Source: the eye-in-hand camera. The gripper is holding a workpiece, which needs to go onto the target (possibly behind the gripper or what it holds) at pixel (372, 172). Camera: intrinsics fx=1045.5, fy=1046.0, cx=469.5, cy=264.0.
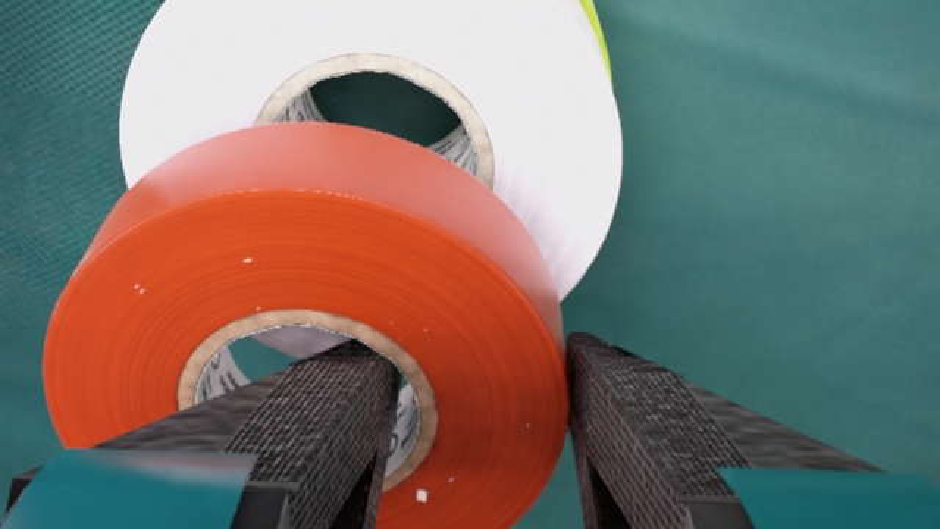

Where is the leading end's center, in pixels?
x=325, y=335
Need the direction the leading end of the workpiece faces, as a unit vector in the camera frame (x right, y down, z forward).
[0.02, -0.55, 0.83]
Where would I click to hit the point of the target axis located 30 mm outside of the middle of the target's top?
x=349, y=275
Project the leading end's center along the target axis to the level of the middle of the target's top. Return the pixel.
x=330, y=311
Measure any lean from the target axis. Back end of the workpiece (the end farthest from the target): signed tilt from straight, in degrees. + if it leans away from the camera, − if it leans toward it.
3°
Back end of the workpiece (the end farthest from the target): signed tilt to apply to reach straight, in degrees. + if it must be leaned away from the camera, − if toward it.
-3°
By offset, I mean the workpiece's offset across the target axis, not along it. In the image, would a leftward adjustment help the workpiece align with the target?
No
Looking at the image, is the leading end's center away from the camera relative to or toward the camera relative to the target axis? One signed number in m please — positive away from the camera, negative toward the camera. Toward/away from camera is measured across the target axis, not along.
0.0266
